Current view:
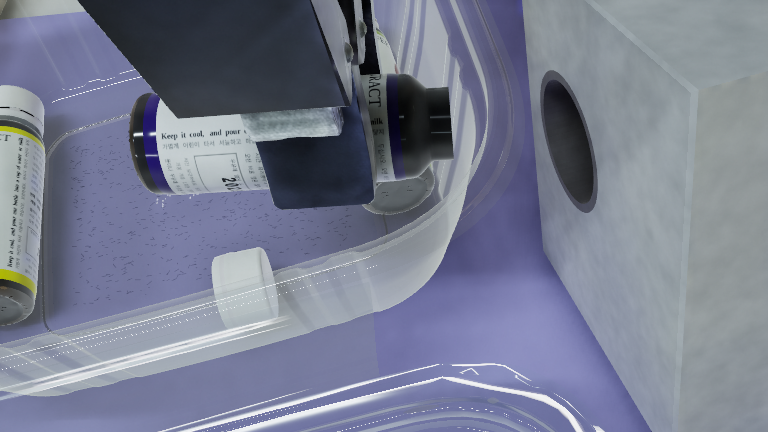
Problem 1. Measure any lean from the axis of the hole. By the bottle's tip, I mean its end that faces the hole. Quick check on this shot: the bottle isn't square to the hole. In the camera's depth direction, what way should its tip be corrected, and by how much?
Away from the camera, 8°

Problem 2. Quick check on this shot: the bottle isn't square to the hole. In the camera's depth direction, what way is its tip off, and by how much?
Toward the camera, 8°

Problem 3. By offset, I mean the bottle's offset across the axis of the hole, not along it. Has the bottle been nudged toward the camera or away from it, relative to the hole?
Toward it

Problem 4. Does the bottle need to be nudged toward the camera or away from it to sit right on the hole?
Away from it

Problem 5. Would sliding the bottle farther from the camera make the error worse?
No

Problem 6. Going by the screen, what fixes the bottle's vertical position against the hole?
Bring it lower

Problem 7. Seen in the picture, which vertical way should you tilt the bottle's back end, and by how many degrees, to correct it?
Down, 12°

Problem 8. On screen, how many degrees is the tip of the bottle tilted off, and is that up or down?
12°, down
